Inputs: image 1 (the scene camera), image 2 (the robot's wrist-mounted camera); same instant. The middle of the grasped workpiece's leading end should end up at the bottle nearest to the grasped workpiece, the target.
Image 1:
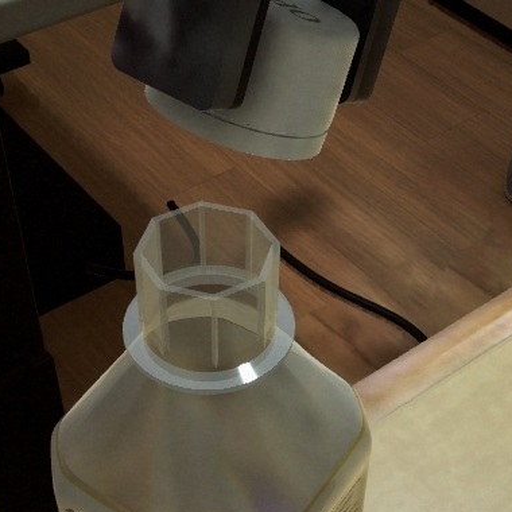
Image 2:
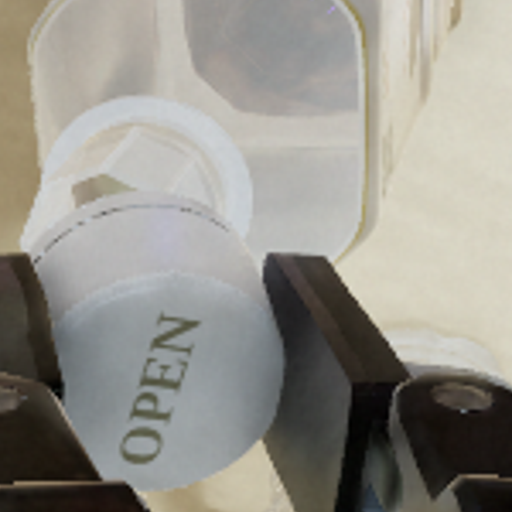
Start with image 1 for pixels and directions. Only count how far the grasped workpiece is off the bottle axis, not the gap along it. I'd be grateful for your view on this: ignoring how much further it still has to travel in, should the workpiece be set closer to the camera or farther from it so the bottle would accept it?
closer

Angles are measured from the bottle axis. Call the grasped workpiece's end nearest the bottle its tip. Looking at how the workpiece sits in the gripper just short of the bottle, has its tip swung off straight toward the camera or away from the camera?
Its tip has swung 16° toward the camera.

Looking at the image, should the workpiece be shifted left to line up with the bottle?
Yes
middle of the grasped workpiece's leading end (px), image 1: [233, 119]
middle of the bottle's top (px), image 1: [207, 248]
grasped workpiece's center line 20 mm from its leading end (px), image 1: [272, 4]
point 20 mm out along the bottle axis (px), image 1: [205, 157]
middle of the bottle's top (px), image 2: [105, 250]
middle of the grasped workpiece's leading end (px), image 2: [132, 303]
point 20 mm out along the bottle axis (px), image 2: [60, 307]
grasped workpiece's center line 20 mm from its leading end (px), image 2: [157, 384]
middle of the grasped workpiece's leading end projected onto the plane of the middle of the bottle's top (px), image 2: [174, 241]
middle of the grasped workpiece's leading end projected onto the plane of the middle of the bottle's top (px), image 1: [234, 214]

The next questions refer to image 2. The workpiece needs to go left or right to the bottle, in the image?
Left

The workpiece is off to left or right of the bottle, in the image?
Right

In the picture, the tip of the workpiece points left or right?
left
